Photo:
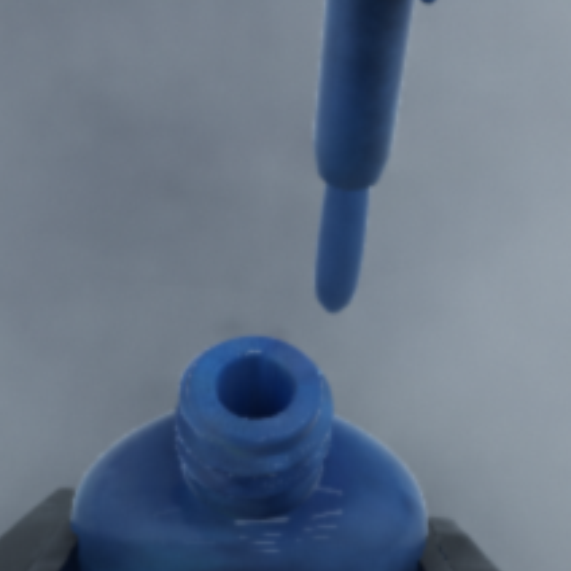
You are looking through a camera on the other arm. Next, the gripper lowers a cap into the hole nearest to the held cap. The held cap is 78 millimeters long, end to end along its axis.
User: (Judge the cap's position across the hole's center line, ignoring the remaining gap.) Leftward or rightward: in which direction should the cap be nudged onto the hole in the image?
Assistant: Leftward
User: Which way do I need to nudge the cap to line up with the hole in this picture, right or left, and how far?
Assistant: Left, 5.2 mm
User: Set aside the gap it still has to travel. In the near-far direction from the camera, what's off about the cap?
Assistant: It's too near the camera.
